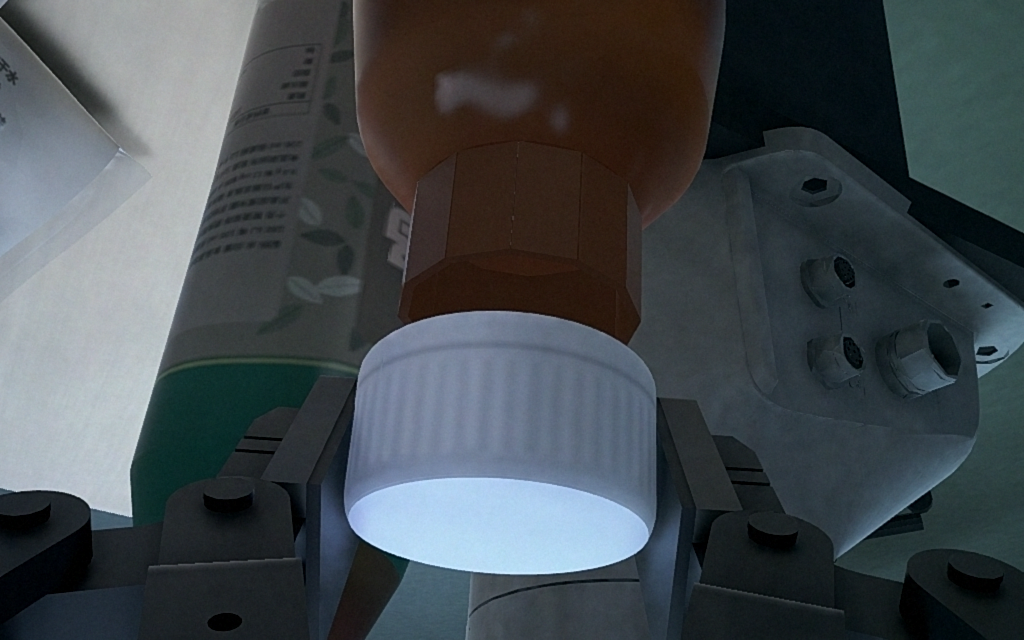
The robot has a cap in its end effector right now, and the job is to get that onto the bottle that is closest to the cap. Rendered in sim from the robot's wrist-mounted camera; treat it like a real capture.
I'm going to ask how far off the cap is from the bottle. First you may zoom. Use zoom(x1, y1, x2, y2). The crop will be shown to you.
zoom(320, 150, 810, 640)
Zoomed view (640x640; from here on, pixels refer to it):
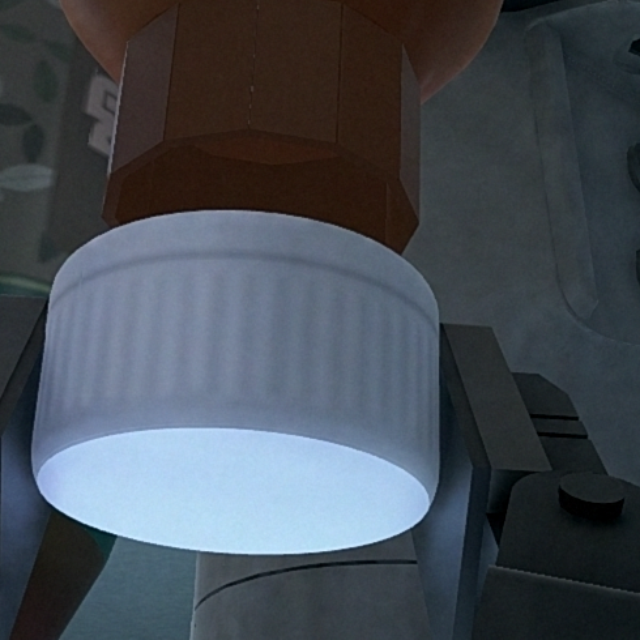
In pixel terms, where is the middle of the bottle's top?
[258, 220]
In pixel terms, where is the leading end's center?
[245, 298]
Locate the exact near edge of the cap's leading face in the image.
[251, 205]
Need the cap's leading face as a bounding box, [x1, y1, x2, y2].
[54, 205, 437, 373]
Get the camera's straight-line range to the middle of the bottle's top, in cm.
15.3 cm
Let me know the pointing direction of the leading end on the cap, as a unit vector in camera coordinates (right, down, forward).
[0.05, -0.88, 0.48]
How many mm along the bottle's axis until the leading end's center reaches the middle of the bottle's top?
9 mm
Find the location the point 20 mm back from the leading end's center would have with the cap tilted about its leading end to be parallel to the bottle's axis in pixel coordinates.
[231, 486]
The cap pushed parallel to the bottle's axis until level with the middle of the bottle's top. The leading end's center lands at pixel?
[251, 218]
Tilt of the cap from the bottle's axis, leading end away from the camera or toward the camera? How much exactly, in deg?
Toward, 2 degrees
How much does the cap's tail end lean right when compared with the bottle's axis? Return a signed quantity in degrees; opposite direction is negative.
1
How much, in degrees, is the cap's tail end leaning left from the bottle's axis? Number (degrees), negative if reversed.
-1
